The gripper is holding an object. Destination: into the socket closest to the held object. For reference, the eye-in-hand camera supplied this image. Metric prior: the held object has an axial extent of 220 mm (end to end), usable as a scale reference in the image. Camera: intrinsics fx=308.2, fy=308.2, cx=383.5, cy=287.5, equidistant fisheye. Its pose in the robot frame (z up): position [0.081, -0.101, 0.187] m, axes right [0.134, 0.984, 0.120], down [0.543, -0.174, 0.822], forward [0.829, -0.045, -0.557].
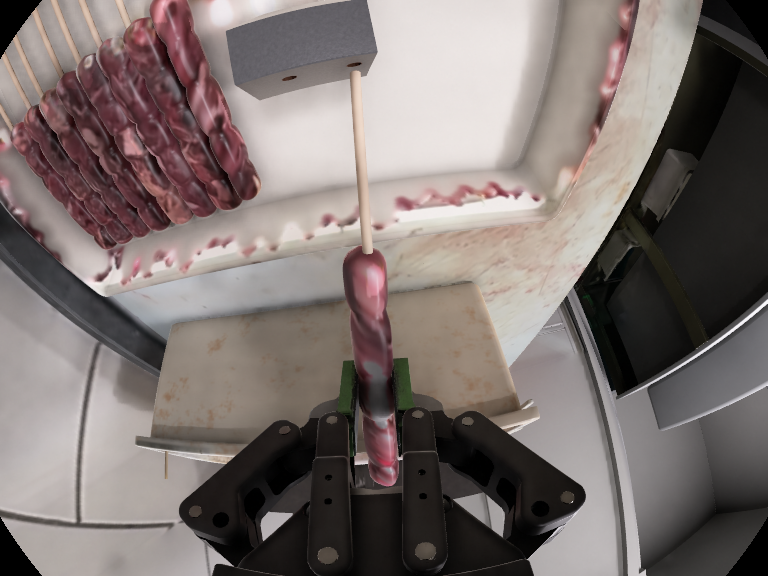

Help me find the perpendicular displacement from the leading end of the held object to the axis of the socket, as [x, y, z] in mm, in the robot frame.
[0.1, 0.3, -0.1]
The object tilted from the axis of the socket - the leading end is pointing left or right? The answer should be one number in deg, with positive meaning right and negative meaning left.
7
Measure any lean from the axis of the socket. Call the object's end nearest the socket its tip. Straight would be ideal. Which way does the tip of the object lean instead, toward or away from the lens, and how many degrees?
Away from the lens, 8°
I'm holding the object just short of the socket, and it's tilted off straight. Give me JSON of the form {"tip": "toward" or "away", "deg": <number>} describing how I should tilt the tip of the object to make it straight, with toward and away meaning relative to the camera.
{"tip": "toward", "deg": 8}
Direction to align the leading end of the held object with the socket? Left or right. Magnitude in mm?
Right, 0.3 mm
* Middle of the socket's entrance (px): (354, 64)
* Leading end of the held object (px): (354, 71)
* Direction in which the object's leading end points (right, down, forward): [-0.06, -0.94, -0.33]
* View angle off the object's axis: 69°
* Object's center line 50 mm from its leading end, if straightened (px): (378, 192)
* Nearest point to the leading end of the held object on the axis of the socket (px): (355, 71)
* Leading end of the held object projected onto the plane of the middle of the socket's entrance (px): (353, 64)
